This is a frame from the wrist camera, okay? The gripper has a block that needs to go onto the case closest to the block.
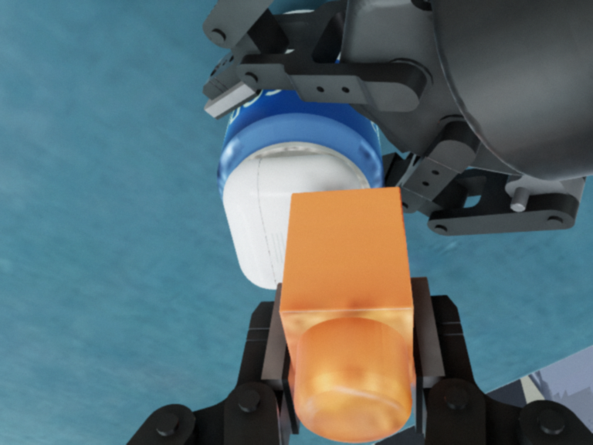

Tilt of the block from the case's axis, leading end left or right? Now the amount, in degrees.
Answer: 0 degrees

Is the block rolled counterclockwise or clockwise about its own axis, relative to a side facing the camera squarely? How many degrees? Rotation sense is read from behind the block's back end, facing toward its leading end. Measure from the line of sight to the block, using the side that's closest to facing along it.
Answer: Counterclockwise, 3 degrees

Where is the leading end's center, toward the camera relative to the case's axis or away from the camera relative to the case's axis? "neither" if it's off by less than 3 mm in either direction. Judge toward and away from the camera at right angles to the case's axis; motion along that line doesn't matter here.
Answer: Toward

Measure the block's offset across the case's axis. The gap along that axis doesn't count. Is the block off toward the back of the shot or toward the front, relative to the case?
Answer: Toward the front

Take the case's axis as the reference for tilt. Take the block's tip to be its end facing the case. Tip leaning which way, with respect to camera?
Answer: Toward the camera.

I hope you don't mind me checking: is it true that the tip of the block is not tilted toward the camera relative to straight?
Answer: No

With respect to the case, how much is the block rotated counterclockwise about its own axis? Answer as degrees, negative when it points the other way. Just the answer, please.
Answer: 0

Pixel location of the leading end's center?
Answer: (352, 265)

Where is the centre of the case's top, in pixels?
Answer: (294, 247)

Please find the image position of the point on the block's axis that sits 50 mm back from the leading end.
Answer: (354, 418)

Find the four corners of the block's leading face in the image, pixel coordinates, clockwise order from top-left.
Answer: (291, 192), (400, 185), (401, 324), (315, 326)

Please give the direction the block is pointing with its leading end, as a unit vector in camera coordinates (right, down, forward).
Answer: [0.06, -0.69, 0.72]

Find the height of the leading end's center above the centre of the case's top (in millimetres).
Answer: 12 mm

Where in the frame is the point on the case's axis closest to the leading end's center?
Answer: (291, 274)

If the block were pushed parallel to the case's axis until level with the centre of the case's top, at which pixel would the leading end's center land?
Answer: (351, 238)

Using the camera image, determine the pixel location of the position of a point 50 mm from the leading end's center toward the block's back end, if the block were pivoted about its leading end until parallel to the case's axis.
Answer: (353, 414)

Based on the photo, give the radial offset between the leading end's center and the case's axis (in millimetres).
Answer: 19 mm
